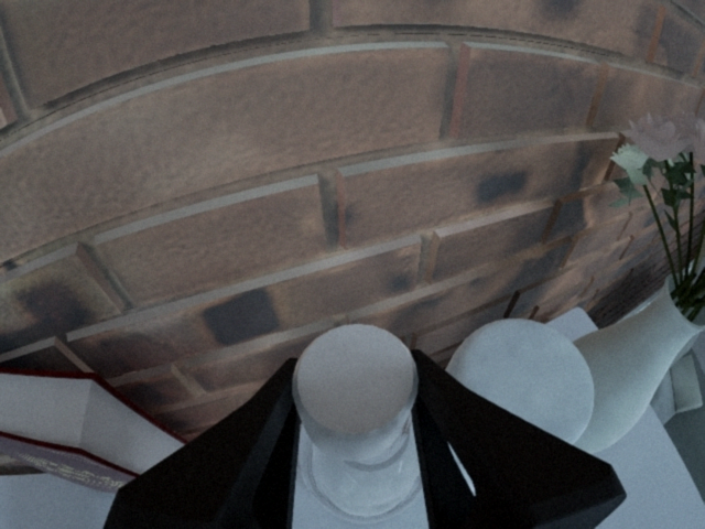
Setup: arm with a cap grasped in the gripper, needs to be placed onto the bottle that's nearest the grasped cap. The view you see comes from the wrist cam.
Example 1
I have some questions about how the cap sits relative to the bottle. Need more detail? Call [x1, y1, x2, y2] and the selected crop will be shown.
[210, 299, 440, 529]
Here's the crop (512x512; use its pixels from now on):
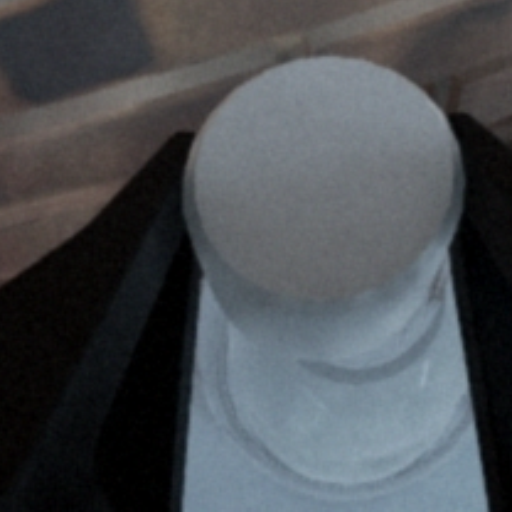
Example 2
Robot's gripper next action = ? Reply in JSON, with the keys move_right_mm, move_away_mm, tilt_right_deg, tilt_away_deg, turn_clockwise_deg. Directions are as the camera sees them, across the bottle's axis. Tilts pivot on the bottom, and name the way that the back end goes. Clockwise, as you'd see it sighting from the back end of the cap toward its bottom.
{"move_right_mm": 7.0, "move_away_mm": 4.8, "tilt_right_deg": -1, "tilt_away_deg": 1, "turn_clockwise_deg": 0}
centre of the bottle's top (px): [363, 258]
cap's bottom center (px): [321, 245]
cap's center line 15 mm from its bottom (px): [322, 212]
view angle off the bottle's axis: 18°
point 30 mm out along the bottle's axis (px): [370, 197]
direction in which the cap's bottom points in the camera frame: [0.00, 0.67, 0.74]
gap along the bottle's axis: 20.5 mm
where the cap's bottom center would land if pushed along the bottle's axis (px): [323, 281]
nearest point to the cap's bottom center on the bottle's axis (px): [367, 219]
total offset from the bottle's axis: 8.5 mm
